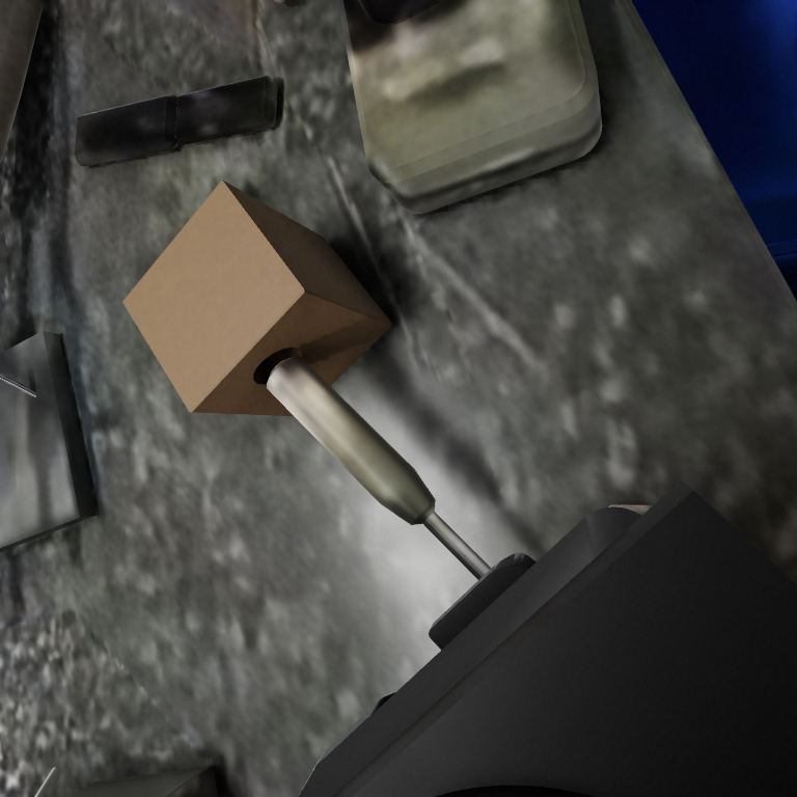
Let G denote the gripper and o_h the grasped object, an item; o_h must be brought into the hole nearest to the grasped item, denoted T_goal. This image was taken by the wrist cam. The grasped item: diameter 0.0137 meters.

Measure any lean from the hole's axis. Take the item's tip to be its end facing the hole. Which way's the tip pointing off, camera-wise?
Toward the camera.

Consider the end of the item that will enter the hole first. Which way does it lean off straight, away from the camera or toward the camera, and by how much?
Toward the camera, 4.1°

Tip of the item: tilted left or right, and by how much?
Left by 9.6°

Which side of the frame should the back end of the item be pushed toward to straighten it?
Left
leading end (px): [280, 368]
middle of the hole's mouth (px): [278, 366]
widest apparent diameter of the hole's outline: 56 px
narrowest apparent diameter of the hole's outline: 25 px
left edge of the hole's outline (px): [254, 381]
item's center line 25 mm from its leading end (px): [336, 425]
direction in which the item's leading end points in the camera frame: [-0.71, -0.68, 0.21]
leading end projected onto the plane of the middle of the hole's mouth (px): [278, 366]
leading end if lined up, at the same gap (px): [279, 369]
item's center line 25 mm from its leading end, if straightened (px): [324, 433]
